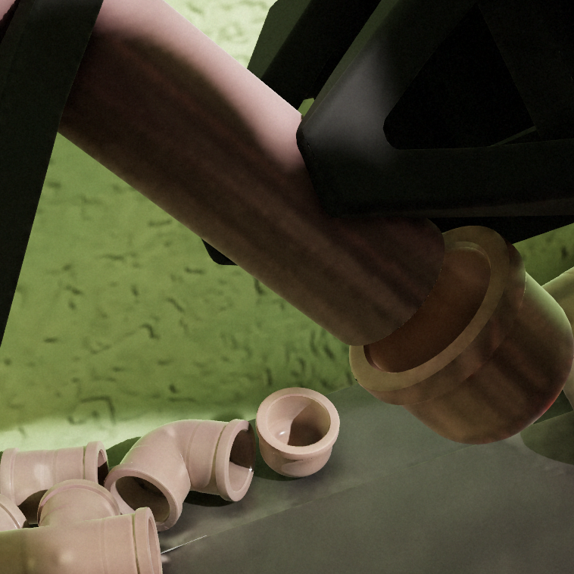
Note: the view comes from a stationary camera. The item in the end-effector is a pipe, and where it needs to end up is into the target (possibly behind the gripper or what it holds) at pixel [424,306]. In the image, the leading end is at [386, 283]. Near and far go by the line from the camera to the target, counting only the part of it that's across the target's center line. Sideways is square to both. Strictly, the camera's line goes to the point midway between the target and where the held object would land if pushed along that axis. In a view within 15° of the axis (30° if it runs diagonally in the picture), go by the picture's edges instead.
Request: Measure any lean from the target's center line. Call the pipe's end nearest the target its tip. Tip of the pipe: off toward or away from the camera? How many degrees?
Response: Away, 2°
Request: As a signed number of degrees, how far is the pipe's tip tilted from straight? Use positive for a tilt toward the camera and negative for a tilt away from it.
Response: -2°
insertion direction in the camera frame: [0.74, 0.55, 0.39]
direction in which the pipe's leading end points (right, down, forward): [0.76, 0.50, 0.42]
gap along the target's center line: 9.9 mm
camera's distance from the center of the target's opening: 25.3 cm
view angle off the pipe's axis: 57°
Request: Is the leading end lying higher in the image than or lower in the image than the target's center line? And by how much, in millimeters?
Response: lower, 1.3 mm
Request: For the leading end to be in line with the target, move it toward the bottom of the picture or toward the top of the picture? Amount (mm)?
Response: up, 1.3 mm
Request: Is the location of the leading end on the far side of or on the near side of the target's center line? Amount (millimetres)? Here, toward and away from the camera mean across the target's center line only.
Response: near side, 1.5 mm
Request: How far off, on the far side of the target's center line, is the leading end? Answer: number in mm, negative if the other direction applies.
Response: -1.5
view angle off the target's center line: 58°
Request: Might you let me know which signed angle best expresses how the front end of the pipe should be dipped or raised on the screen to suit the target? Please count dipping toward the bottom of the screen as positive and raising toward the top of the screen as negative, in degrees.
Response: +3°
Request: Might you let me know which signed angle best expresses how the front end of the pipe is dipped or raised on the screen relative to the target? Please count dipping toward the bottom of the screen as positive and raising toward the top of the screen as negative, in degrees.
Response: -3°
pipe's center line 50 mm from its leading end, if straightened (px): [184, 106]
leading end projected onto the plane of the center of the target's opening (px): [423, 314]
